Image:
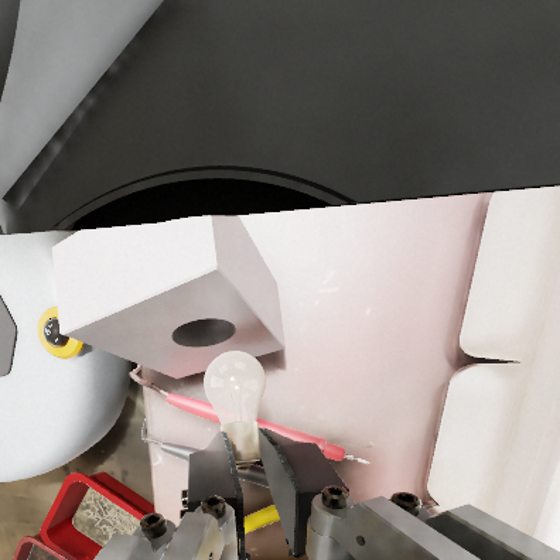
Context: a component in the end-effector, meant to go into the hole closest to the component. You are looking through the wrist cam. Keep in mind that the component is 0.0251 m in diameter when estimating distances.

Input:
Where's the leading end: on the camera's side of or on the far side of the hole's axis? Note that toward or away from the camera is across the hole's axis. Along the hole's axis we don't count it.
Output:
far side

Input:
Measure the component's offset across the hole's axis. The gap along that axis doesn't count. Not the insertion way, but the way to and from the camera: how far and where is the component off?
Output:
4.5 mm too far from the camera
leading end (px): (231, 353)
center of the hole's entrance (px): (203, 334)
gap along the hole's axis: 7.6 mm
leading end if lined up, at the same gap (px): (206, 352)
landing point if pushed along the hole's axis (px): (229, 335)
